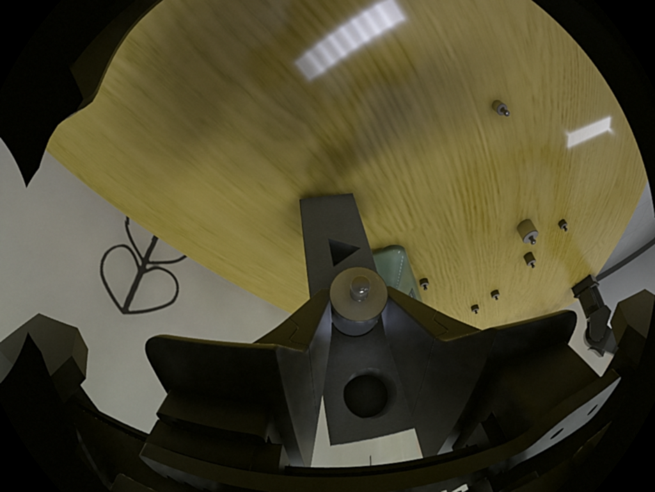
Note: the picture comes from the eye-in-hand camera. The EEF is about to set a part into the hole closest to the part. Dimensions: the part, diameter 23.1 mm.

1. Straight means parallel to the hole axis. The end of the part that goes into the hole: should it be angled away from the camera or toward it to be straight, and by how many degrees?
Toward the camera, 6°
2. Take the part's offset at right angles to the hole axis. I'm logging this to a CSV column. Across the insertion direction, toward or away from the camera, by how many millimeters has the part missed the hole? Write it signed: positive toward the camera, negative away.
2
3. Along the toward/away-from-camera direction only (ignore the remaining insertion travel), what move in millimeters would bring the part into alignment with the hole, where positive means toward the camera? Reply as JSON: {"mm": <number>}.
{"mm": -2}
